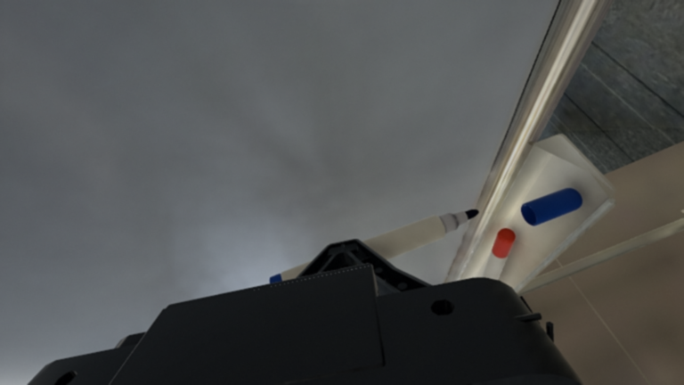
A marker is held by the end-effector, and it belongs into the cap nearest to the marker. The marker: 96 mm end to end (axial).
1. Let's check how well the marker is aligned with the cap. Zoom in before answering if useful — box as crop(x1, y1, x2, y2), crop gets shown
crop(360, 120, 550, 310)
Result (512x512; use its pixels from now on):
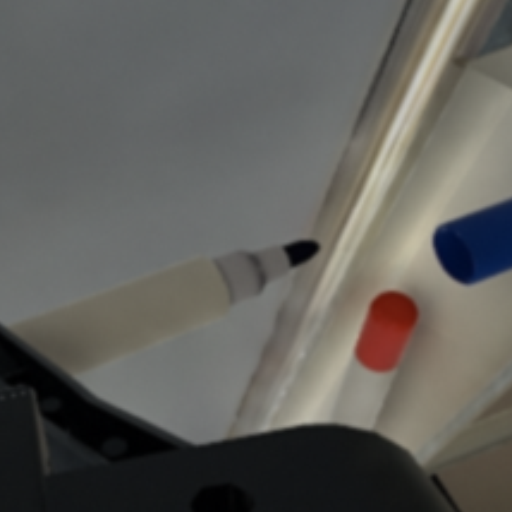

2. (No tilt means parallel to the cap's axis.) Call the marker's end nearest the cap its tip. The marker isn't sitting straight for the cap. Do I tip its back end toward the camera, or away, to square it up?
Away

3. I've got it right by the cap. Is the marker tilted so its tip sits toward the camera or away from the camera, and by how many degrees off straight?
Tip away from the camera, 6.2°

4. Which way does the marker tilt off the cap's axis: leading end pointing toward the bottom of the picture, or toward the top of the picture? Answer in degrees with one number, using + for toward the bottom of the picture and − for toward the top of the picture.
0.8
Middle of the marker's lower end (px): (318, 245)
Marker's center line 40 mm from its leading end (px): (103, 327)
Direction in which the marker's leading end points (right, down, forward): [0.93, -0.32, 0.17]
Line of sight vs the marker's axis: 60.6 degrees
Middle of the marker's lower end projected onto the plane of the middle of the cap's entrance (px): (418, 204)
